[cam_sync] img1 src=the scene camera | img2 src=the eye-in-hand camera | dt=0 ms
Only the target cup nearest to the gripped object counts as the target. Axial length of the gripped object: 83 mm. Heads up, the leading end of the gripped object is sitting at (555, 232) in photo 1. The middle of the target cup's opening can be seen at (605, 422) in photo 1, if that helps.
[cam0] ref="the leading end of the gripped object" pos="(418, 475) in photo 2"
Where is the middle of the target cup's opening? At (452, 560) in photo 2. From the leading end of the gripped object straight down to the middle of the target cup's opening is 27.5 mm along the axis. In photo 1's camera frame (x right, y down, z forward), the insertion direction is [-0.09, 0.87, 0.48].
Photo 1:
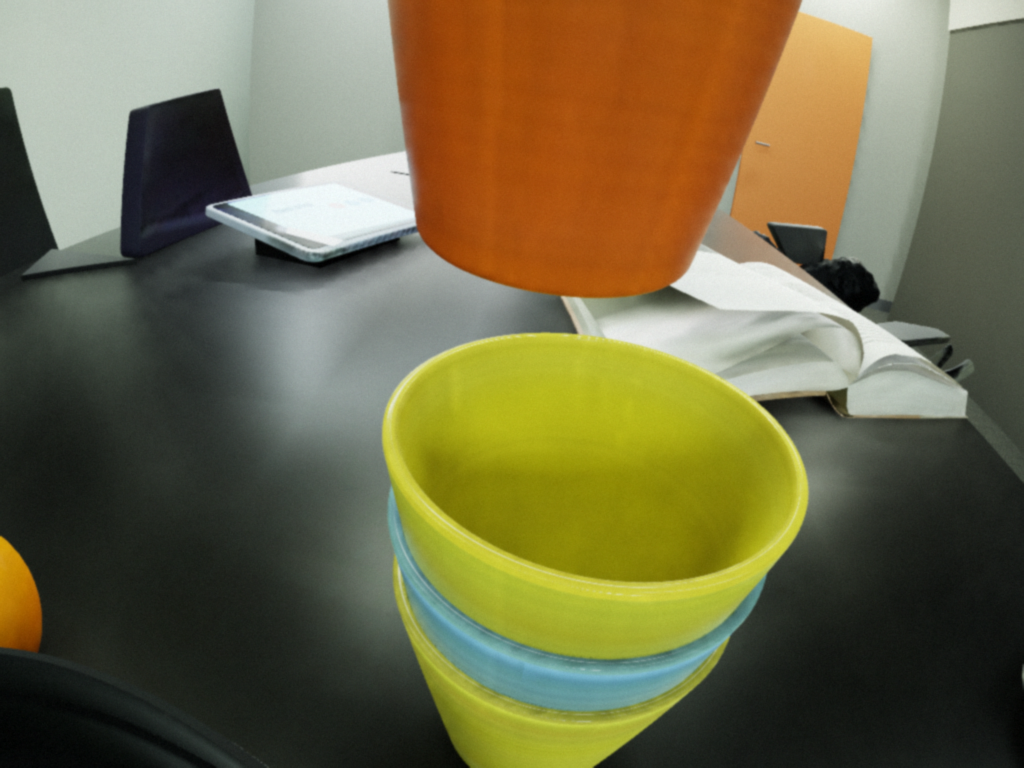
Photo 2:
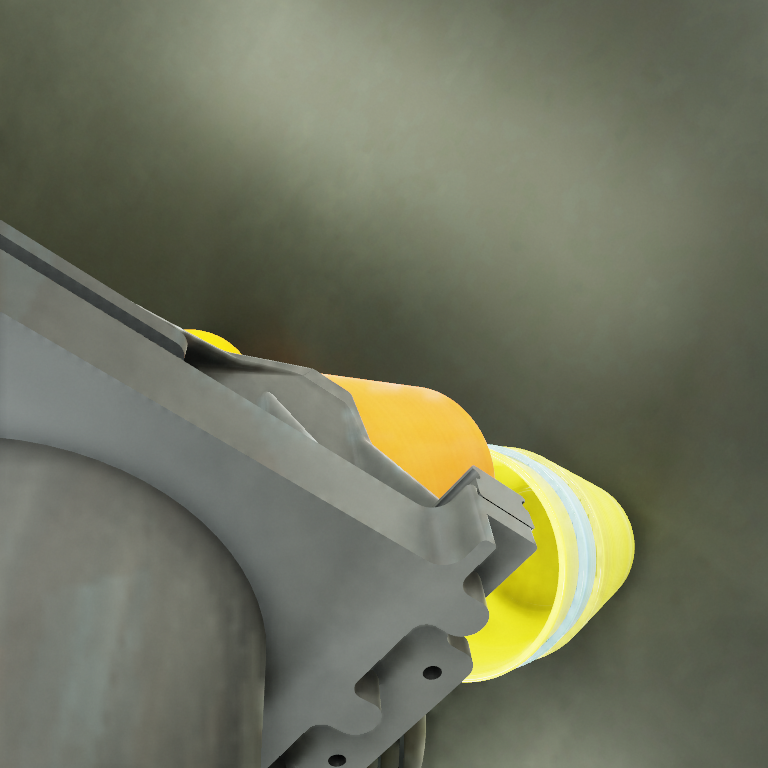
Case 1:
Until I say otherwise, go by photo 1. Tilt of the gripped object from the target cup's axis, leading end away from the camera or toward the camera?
Away
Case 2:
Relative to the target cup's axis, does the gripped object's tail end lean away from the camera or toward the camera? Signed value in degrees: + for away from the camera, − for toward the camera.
-11
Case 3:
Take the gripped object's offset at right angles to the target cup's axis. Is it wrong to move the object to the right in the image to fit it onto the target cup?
No
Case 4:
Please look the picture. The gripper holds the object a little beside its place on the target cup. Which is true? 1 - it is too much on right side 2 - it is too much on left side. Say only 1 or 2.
2
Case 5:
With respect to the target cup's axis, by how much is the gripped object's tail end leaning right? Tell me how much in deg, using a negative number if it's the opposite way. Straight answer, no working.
2
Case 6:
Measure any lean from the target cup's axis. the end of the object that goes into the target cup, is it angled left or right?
left
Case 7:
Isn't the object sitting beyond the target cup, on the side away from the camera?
Yes
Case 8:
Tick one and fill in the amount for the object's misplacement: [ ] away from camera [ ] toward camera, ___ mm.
Away from camera, 23.3 mm
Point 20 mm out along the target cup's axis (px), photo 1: (626, 319)
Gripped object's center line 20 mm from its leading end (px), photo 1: (569, 136)
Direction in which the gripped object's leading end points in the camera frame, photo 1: [-0.09, 0.77, 0.64]
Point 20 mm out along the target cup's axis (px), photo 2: (423, 564)
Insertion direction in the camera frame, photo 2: [0.51, 0.11, 0.85]
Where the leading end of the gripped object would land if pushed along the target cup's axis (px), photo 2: (458, 476)
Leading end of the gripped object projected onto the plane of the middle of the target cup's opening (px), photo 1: (539, 355)
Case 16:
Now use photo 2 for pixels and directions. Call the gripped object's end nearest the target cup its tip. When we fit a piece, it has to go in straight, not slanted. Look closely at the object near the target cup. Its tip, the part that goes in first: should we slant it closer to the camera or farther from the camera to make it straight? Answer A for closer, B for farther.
B
